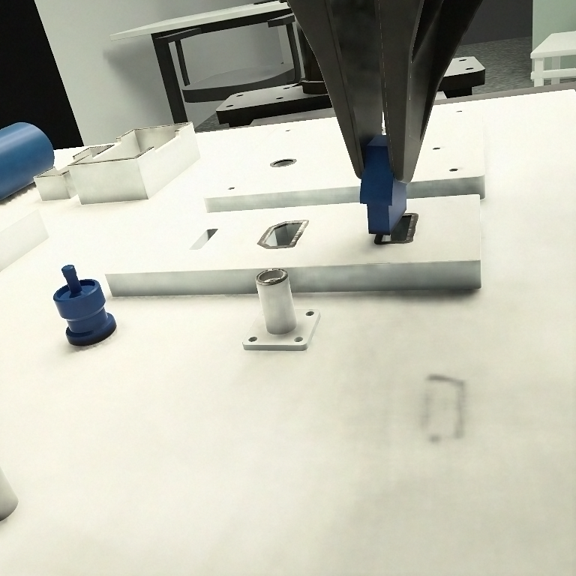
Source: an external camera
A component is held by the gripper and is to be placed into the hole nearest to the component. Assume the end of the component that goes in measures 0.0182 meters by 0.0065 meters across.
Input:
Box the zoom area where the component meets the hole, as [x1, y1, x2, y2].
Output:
[300, 100, 480, 280]
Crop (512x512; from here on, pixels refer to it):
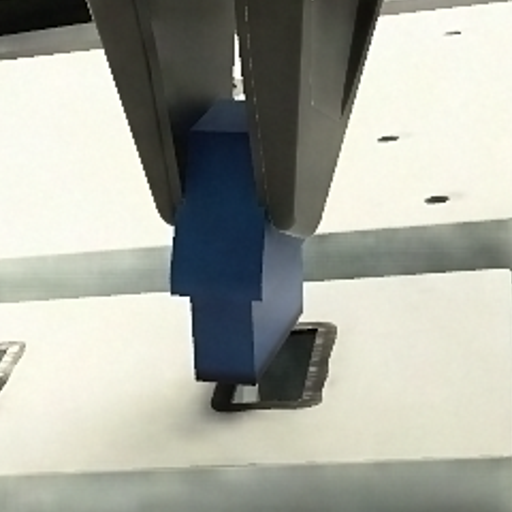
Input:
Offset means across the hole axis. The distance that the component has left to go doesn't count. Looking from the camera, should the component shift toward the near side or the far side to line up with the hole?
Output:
Far side
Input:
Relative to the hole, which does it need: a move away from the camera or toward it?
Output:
away
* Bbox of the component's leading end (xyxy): [194, 307, 303, 386]
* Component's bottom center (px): (250, 345)
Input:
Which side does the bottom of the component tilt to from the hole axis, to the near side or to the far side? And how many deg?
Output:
Far side, 3°
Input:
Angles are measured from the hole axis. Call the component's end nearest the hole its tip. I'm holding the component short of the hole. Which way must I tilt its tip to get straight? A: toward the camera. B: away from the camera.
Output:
A
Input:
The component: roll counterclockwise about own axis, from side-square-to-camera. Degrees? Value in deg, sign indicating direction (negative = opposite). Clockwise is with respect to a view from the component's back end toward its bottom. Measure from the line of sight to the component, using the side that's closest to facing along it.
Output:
-18
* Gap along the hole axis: 3 mm
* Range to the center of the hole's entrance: 18.7 cm
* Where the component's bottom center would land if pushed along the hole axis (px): (253, 370)
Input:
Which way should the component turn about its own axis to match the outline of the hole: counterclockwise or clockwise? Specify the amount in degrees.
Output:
Counterclockwise, 10°
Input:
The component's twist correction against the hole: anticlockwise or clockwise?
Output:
The twist correction is anticlockwise.
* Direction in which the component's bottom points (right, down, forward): [0.13, 0.85, 0.52]
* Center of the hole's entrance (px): (275, 364)
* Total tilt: 4°
